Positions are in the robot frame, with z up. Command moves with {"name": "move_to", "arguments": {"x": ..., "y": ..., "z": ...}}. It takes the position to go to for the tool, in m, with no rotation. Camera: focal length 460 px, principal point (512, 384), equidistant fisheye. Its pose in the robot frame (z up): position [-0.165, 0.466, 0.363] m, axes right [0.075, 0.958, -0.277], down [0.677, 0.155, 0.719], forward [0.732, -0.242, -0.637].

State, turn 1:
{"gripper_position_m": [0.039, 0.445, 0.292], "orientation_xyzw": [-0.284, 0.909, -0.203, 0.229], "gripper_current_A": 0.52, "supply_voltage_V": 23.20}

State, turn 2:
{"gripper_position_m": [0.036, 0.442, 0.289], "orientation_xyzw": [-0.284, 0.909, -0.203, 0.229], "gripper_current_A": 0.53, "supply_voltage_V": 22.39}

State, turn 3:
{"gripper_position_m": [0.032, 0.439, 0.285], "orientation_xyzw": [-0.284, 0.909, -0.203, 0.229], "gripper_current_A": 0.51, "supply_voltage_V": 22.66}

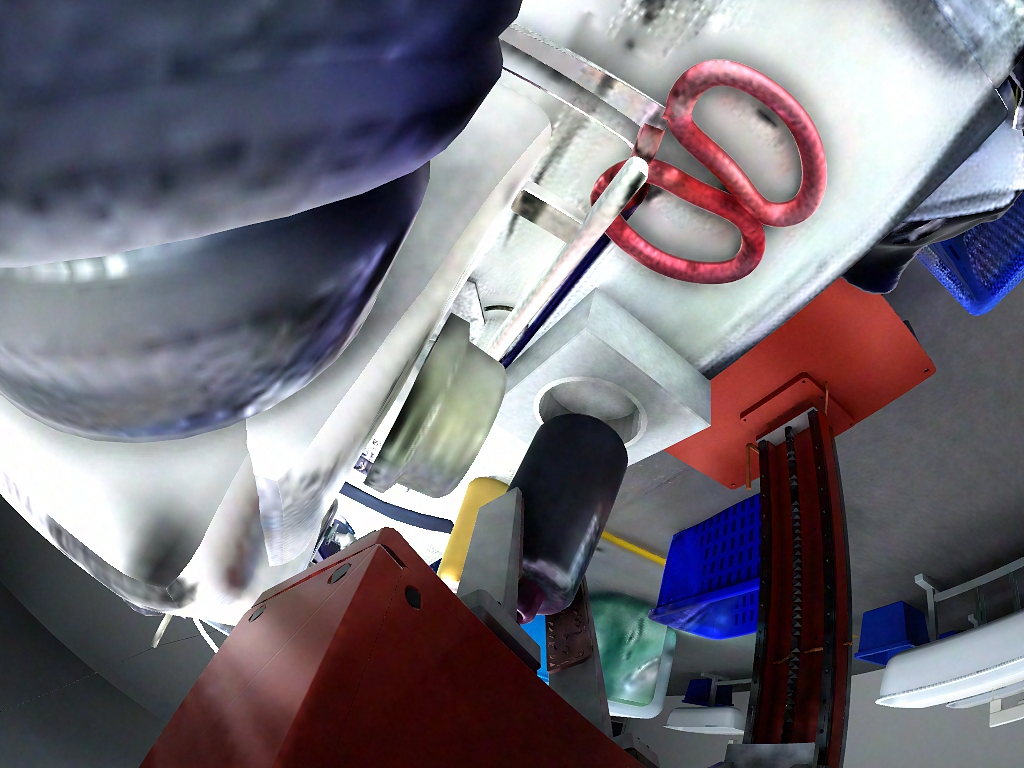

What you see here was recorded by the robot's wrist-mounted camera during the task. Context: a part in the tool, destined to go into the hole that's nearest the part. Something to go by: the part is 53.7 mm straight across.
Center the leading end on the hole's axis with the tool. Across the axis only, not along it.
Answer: {"name": "move_to", "arguments": {"x": 0.025, "y": 0.440, "z": 0.285}}
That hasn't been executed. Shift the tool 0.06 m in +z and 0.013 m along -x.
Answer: {"name": "move_to", "arguments": {"x": 0.019, "y": 0.439, "z": 0.345}}
